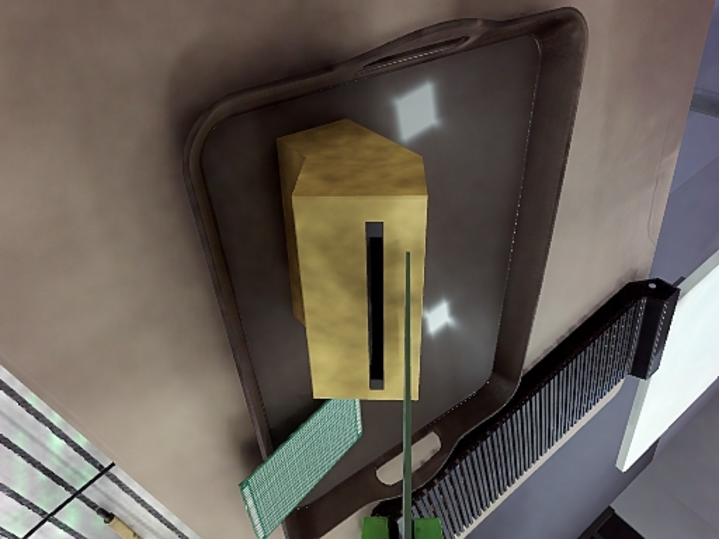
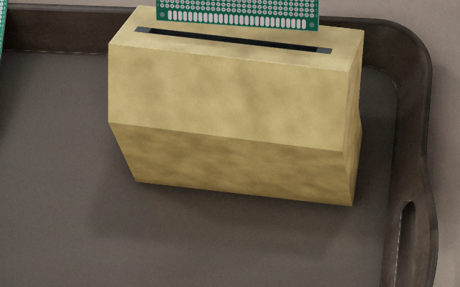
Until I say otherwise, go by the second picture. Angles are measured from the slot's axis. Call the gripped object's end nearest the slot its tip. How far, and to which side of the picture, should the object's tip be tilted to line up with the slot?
2.2° to the left
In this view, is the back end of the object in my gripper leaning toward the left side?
Yes
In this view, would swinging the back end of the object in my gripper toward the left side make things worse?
Yes
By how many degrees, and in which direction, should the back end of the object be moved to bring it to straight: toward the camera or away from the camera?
1.9°, toward the camera
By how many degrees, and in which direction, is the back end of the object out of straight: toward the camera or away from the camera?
1.9°, away from the camera
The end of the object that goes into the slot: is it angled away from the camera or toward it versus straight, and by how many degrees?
Toward the camera, 1.9°
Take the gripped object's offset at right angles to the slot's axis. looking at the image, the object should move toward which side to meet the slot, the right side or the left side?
the left side
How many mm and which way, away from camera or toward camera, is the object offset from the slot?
14.7 mm toward the camera.
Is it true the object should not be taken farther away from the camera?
No
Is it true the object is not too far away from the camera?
Yes
